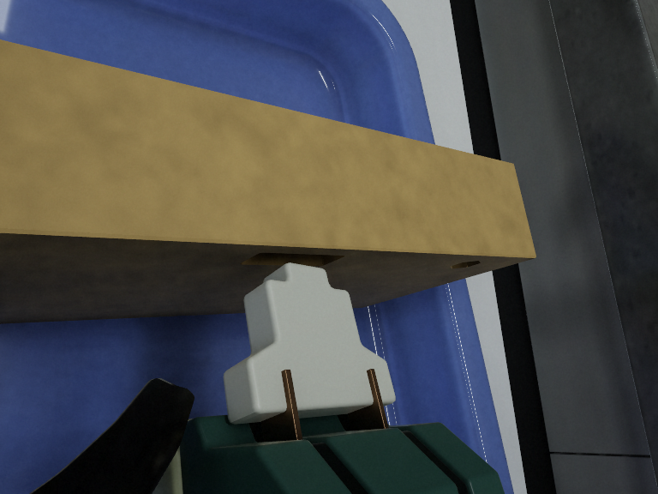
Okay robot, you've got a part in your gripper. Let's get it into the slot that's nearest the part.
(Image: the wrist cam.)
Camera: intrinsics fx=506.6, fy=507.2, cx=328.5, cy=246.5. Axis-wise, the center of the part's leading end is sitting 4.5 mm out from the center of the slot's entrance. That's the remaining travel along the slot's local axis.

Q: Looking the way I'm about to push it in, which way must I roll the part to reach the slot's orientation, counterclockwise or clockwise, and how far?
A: Counterclockwise, 8°.

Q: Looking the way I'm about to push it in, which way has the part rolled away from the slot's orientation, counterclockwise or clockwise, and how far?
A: Clockwise, 8°.

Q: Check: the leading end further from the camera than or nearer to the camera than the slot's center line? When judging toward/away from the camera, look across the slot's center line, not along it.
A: nearer

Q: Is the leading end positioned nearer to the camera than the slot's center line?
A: yes

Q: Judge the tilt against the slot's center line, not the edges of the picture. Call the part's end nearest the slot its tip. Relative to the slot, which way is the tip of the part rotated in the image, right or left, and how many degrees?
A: Left, 4 degrees

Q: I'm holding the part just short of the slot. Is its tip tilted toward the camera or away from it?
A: Away from the camera.

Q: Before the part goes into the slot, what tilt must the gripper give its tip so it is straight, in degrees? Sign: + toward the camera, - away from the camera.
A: +12°

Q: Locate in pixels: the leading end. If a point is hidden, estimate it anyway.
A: (294, 273)

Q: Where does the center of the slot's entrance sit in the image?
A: (293, 259)

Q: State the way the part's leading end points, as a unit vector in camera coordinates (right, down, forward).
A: [-0.20, -0.88, 0.43]

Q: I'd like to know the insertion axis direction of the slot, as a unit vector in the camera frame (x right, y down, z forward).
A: [-0.14, -0.96, 0.24]

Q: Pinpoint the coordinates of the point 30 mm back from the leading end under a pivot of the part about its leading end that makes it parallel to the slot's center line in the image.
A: (314, 439)

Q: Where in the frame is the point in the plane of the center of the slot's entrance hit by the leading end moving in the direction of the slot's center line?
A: (291, 250)
